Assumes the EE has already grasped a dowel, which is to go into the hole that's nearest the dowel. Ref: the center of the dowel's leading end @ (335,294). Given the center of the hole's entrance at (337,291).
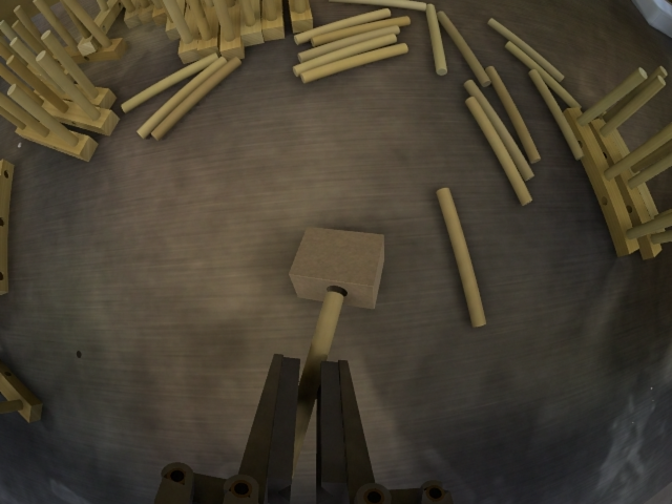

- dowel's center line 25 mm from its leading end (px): (321,341)
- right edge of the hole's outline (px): (347,294)
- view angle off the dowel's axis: 69.0 degrees
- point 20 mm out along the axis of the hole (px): (327,325)
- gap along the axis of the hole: 3.7 mm
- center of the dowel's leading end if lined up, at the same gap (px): (335,297)
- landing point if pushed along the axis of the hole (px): (336,288)

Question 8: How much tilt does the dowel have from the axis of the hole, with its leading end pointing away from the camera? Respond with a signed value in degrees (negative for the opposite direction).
-7.9

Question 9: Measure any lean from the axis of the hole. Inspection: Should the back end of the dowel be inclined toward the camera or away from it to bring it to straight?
The back end should be inclined 7.9° toward the camera.

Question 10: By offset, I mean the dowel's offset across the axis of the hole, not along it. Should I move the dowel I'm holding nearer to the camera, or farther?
I should move it farther.

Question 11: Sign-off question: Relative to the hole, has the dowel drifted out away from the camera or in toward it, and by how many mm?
In toward the camera, 2.5 mm
